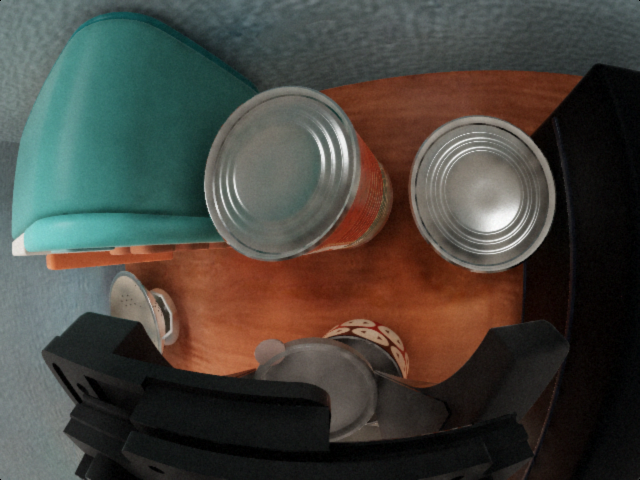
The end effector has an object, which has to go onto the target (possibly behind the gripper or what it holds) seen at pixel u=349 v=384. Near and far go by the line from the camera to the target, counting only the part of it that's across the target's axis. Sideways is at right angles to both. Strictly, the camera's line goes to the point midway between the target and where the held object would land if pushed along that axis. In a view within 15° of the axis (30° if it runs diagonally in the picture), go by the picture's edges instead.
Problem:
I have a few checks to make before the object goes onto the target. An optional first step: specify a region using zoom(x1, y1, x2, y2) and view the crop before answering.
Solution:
zoom(230, 250, 460, 480)
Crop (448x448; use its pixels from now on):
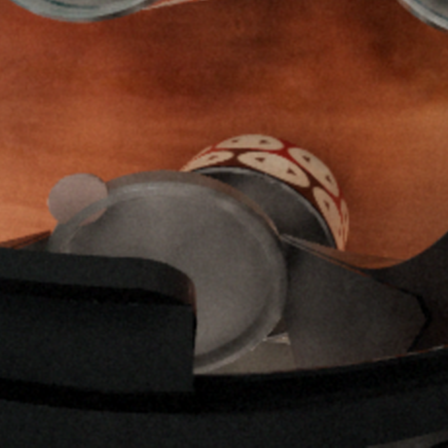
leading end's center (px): (165, 274)
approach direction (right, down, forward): [0.38, -0.02, 0.93]
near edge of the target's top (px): (287, 183)
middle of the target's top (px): (232, 261)
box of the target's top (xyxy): [135, 166, 338, 342]
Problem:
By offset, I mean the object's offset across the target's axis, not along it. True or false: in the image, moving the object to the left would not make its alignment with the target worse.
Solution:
False
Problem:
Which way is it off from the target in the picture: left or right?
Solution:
Left
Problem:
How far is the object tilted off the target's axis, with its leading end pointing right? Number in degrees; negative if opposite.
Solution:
-20
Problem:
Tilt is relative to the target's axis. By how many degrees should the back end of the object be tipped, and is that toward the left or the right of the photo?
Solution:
20°, toward the left.
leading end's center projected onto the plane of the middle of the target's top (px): (185, 249)
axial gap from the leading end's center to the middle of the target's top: 15.6 mm
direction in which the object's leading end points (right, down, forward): [0.01, -0.05, 1.00]
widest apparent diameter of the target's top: 207 px
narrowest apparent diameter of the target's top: 170 px
